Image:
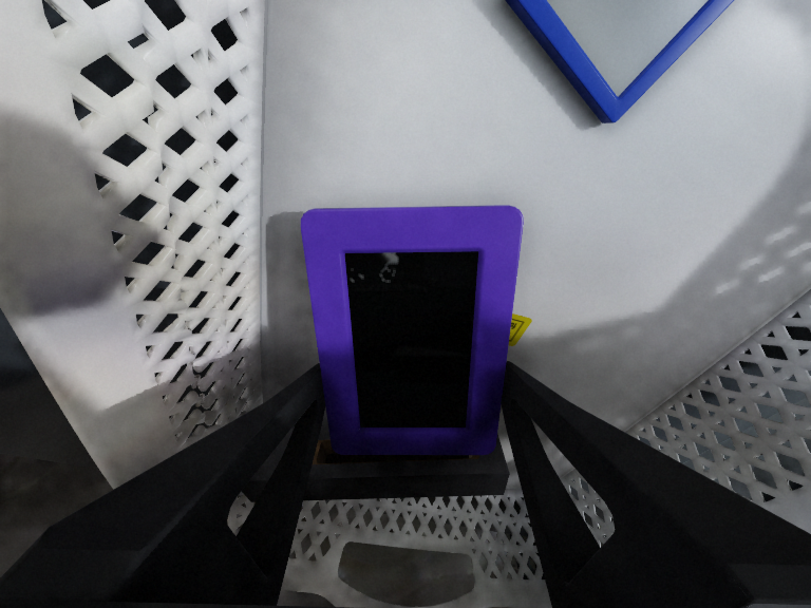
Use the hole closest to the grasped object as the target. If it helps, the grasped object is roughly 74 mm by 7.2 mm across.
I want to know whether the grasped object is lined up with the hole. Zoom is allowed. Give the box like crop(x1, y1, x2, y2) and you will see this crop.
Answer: crop(180, 130, 570, 520)
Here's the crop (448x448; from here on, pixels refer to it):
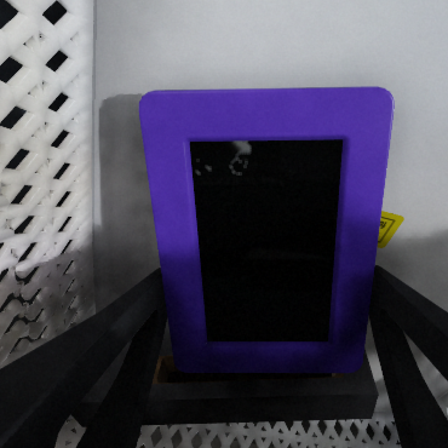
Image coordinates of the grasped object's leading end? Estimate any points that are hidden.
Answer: (267, 367)
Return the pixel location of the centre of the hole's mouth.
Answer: (245, 366)
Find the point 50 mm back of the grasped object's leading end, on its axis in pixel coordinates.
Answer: (266, 257)
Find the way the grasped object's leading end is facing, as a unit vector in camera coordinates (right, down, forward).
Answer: [0.02, 0.94, 0.33]
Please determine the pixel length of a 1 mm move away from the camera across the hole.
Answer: 2.2
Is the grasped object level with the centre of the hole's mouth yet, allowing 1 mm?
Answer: no
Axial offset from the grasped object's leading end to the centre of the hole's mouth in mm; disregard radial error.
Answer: 12.4 mm
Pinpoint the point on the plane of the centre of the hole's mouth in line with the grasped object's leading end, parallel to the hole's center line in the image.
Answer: (269, 382)
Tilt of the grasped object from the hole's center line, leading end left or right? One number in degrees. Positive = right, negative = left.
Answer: -5.4
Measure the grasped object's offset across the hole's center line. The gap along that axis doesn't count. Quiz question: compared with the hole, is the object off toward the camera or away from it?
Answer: Toward it
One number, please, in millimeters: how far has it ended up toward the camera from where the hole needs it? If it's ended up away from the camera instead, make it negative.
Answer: +8.9 mm
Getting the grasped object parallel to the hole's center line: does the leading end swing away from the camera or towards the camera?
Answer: away
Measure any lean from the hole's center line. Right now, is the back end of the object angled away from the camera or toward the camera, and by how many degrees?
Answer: Away from the camera, 13.4 degrees
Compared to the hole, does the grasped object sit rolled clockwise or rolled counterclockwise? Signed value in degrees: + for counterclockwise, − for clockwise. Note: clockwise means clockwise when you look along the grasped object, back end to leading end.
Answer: 0.0
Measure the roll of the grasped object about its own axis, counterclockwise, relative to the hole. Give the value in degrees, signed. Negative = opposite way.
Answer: 0.0
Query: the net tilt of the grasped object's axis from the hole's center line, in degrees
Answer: 14.4°
